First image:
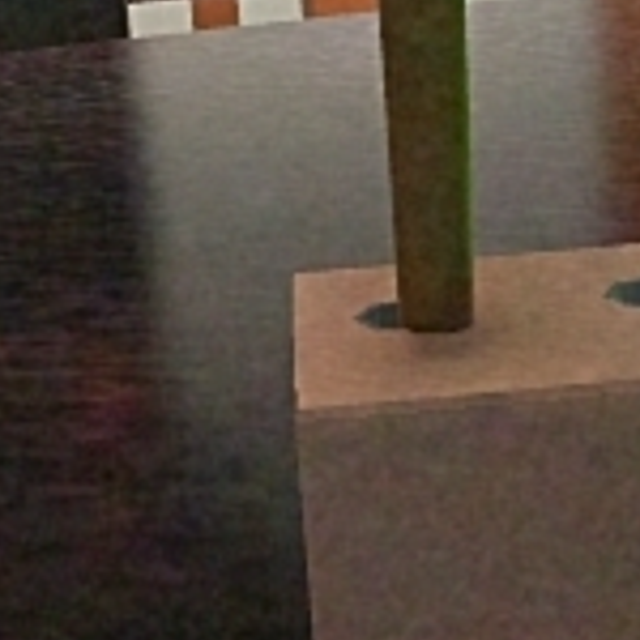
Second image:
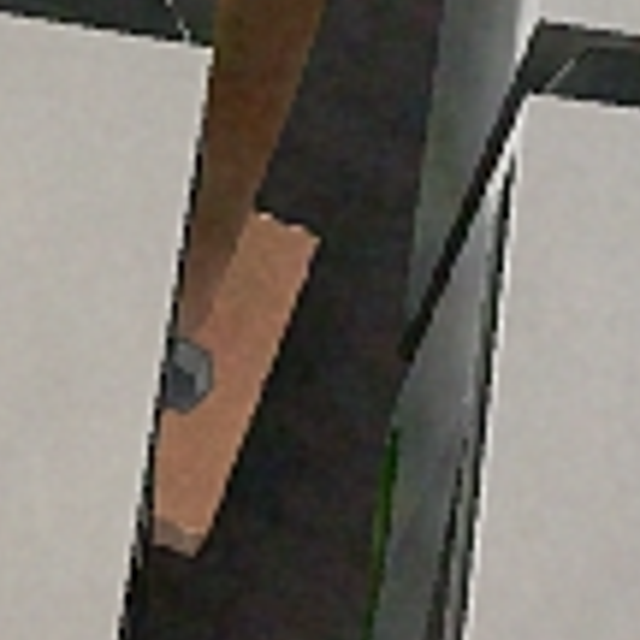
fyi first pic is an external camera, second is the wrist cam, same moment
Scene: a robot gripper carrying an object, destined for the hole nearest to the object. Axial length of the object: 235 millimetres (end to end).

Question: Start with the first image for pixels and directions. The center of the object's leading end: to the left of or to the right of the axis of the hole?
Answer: right
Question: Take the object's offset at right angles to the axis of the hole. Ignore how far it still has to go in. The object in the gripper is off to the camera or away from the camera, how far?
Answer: To the camera, 4.8 mm.
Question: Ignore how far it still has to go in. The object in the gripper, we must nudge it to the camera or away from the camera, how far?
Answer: Away from the camera, 4.8 mm.
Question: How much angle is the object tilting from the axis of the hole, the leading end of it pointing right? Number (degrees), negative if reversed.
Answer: -1
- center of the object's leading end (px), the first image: (438, 322)
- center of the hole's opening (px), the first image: (408, 314)
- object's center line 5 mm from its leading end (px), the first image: (434, 239)
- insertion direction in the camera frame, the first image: [0.09, 0.97, 0.21]
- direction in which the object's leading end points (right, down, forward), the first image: [0.08, 0.97, 0.21]
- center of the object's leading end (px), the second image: (181, 310)
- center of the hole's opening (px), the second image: (176, 373)
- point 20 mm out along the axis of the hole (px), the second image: (187, 346)
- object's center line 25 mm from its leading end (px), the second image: (191, 269)
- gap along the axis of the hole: 0.9 mm
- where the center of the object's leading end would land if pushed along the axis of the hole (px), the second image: (180, 312)
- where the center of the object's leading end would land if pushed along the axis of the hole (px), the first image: (439, 336)
